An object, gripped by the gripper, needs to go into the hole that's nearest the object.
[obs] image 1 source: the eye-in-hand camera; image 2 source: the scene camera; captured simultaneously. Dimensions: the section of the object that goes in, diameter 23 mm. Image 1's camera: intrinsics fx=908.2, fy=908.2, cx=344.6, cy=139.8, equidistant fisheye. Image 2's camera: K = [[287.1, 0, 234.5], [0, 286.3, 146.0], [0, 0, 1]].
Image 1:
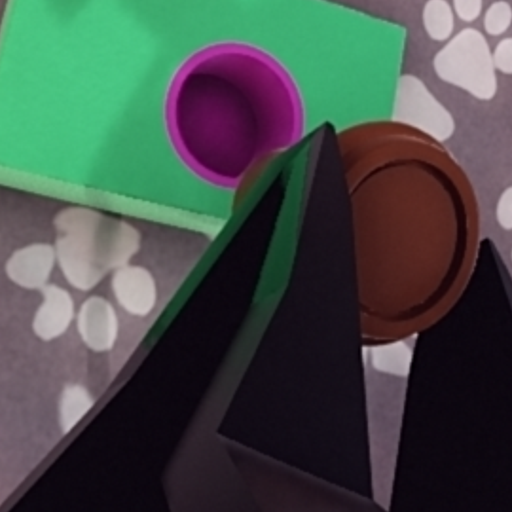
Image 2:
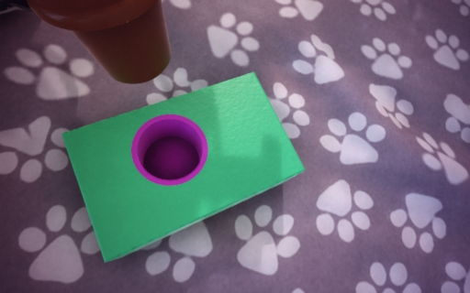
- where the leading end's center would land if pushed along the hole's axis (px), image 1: (221, 219)

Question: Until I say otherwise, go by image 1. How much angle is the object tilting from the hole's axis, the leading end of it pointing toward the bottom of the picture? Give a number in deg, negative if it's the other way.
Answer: -12.6

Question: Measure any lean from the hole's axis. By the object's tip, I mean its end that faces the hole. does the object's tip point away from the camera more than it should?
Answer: no

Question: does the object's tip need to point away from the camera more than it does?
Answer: yes
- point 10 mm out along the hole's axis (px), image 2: (169, 140)
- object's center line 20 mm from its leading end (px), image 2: (111, 2)
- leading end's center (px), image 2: (139, 59)

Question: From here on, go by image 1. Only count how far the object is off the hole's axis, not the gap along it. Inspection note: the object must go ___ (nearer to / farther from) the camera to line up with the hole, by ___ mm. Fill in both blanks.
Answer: Farther from, 9.5 mm

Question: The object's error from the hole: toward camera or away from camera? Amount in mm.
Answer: Toward camera, 9.5 mm.
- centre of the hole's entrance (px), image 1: (236, 114)
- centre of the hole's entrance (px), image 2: (170, 148)
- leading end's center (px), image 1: (284, 209)
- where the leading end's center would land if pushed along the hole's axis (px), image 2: (149, 103)
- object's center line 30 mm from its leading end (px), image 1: (394, 238)
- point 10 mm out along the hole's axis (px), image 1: (255, 106)
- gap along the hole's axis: 30.1 mm

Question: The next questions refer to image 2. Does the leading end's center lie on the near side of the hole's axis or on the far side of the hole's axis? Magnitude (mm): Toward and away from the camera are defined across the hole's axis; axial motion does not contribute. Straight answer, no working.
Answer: far side, 19.9 mm

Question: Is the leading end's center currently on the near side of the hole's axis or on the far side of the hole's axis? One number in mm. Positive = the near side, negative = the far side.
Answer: -19.9
